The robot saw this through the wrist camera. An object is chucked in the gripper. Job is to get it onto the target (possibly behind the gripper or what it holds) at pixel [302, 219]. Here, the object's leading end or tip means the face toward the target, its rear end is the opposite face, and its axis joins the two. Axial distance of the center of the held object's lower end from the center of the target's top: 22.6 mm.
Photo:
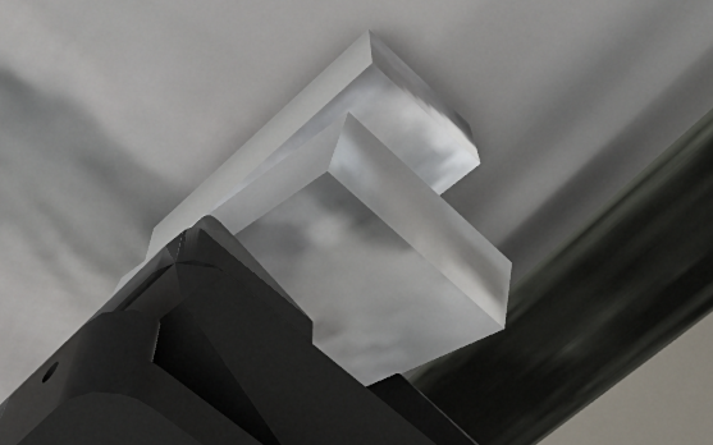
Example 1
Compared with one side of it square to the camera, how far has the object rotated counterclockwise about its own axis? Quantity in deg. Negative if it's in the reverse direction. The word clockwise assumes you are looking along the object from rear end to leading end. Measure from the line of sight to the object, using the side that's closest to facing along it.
-29

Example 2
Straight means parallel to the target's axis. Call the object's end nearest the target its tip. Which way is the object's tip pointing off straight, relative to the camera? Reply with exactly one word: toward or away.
toward

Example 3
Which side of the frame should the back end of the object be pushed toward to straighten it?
Right

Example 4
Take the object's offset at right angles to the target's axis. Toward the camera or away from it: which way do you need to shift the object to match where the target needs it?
Away

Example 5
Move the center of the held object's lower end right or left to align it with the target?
Right

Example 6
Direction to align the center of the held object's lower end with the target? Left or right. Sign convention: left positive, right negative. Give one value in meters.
-0.001

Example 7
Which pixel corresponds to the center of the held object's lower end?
(297, 271)

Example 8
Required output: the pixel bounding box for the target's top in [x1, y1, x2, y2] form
[140, 60, 482, 347]

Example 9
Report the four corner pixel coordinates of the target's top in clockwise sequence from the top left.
(140, 269), (372, 60), (482, 163), (245, 347)

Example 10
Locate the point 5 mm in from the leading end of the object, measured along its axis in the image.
(291, 287)

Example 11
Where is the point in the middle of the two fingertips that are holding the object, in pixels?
(274, 306)

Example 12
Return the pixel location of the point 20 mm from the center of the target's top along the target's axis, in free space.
(300, 270)

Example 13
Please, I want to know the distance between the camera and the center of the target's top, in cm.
21.6 cm

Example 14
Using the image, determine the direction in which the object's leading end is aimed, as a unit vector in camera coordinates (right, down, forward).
[0.29, -0.66, 0.69]

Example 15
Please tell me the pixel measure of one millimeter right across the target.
4.3

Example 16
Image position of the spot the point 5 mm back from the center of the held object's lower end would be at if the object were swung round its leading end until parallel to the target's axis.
(297, 285)

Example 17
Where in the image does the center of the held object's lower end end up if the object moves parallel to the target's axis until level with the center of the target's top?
(299, 213)
